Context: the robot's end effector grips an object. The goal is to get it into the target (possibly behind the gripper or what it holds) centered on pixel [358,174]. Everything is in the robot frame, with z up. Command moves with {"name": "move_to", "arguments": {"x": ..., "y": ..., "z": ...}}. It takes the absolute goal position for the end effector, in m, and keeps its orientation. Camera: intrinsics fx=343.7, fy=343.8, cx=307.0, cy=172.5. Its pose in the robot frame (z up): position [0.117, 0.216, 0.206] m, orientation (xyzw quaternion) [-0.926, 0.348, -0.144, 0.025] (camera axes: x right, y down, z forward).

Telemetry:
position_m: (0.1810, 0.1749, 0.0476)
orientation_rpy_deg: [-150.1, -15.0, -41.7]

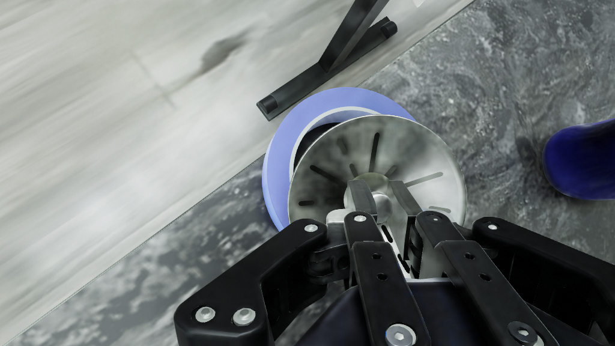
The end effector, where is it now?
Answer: (0.1810, 0.1749, 0.0476)
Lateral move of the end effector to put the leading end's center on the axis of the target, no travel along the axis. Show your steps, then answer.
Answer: Now at (0.1810, 0.1749, 0.0476)
Move by (0.0108, 0.0104, 0.0000)
x: 0.1810 + 0.0108 = 0.1918
y: 0.1749 + 0.0104 = 0.1853
z: 0.0476 + 0.0000 = 0.0476
Answer: {"name": "move_to", "arguments": {"x": 0.1918, "y": 0.1853, "z": 0.0476}}
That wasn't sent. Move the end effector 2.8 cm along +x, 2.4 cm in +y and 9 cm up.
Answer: {"name": "move_to", "arguments": {"x": 0.2090, "y": 0.1989, "z": 0.1376}}
